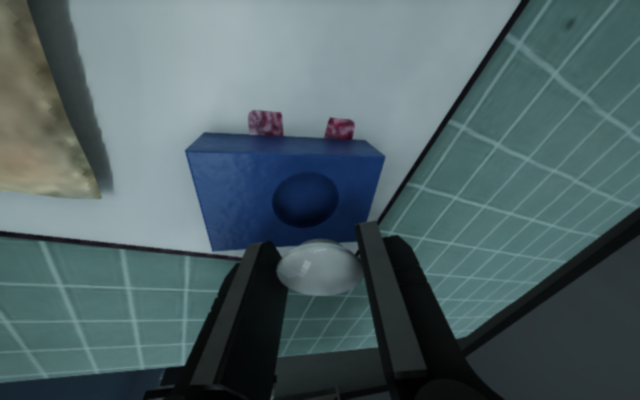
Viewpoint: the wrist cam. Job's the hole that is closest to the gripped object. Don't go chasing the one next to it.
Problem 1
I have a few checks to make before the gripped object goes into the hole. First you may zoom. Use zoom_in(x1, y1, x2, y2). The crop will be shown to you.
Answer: zoom_in(190, 130, 380, 320)
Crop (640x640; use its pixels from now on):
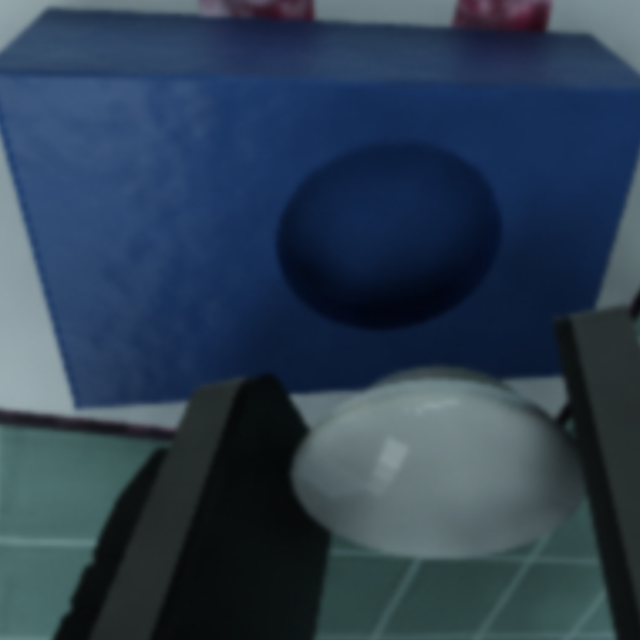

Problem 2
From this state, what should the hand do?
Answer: Swing the gripped object's tail end 12 degrees right and 4 degrees toward the camera, pivoting on its leading end. Then slide it straight in.
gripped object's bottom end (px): [440, 423]
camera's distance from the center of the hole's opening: 10.0 cm
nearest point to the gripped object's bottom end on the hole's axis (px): [435, 423]
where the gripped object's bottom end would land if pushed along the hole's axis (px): [395, 244]
